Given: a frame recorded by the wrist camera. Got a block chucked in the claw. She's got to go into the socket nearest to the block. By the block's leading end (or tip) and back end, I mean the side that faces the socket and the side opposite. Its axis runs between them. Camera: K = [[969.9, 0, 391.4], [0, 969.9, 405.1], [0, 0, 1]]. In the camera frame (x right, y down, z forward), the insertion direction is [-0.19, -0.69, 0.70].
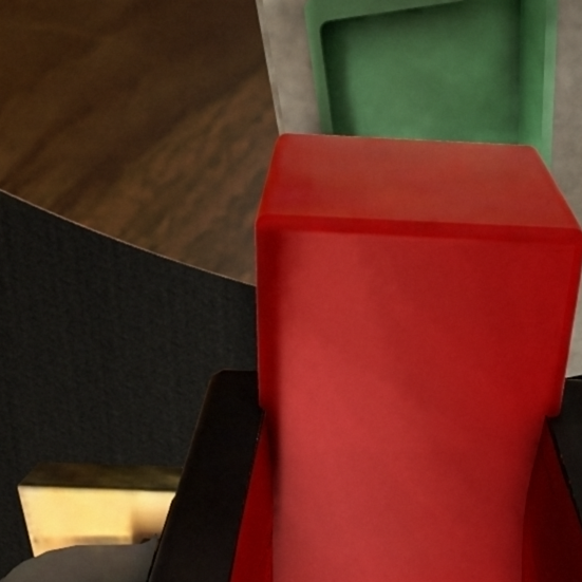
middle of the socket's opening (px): [442, 201]
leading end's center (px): [395, 370]
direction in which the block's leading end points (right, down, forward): [-0.02, -0.51, 0.86]
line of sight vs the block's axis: 29°
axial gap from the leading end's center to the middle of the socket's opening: 3.7 cm
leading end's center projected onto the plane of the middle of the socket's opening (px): [350, 213]
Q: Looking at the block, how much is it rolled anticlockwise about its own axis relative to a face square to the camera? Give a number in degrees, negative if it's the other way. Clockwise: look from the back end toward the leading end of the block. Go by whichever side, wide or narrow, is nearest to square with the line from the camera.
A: -5
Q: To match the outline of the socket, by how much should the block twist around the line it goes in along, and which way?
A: Anticlockwise, 9°.
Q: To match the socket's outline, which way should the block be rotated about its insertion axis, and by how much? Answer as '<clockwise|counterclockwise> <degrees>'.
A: counterclockwise 9
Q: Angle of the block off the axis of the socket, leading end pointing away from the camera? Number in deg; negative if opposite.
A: 16
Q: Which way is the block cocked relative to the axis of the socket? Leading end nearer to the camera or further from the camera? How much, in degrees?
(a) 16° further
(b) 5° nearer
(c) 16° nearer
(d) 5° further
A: a
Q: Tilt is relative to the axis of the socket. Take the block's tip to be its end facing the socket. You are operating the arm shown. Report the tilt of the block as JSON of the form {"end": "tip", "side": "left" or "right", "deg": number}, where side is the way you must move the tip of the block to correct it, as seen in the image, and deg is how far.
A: {"end": "tip", "side": "left", "deg": 5}
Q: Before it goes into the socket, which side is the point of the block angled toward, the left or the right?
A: It's angled toward the right.
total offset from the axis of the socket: 1.5 cm
